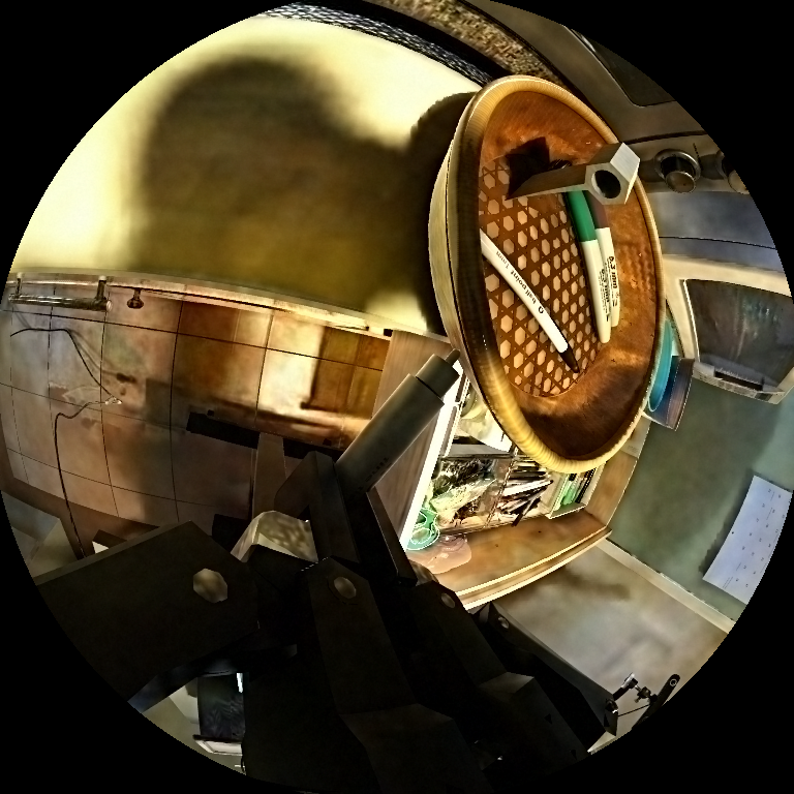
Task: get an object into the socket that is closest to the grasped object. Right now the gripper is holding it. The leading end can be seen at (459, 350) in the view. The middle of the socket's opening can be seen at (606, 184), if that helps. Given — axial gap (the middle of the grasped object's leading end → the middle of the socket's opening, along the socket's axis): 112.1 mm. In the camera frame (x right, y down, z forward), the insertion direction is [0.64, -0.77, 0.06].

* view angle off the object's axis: 76°
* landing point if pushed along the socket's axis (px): (591, 180)

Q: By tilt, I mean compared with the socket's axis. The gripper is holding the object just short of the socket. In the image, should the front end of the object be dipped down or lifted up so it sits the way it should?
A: down

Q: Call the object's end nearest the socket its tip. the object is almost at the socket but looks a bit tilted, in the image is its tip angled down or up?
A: its tip is angled up.
